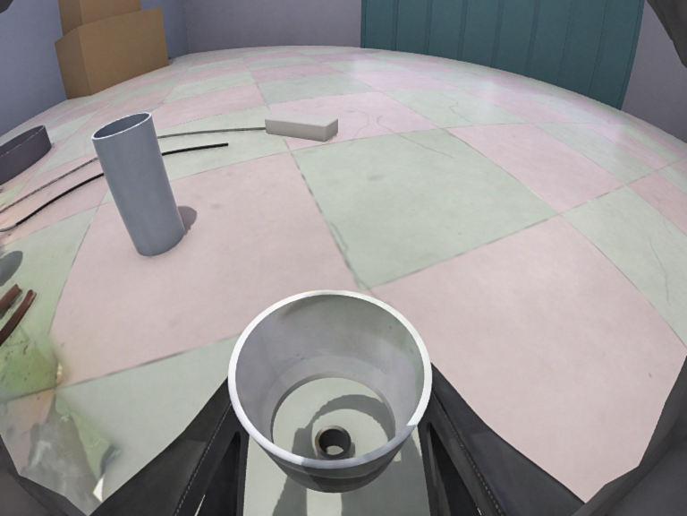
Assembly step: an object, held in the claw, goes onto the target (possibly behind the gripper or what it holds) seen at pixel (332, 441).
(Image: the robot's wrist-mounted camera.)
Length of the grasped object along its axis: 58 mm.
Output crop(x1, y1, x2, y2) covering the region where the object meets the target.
crop(250, 336, 430, 516)
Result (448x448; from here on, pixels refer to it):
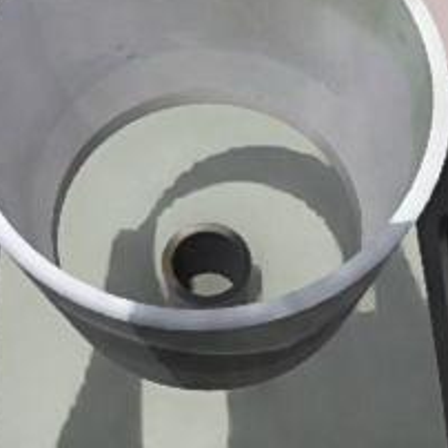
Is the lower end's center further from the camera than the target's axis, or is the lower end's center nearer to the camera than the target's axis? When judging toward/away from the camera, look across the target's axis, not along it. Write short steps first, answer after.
Lower end at (207, 234), target at (206, 262)
Gap along the axis ≈ 29.0 mm
Pushed straight on, it lands at (209, 276)
Its miss has a component of 14.9 px nearer to the camera
Scale that way ≈ 4.66 px/mm
Offset = 14.9 / 4.66 = 3.2 mm
So: nearer
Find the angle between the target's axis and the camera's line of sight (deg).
16
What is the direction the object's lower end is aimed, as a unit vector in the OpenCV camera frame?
[-0.01, 0.73, 0.68]
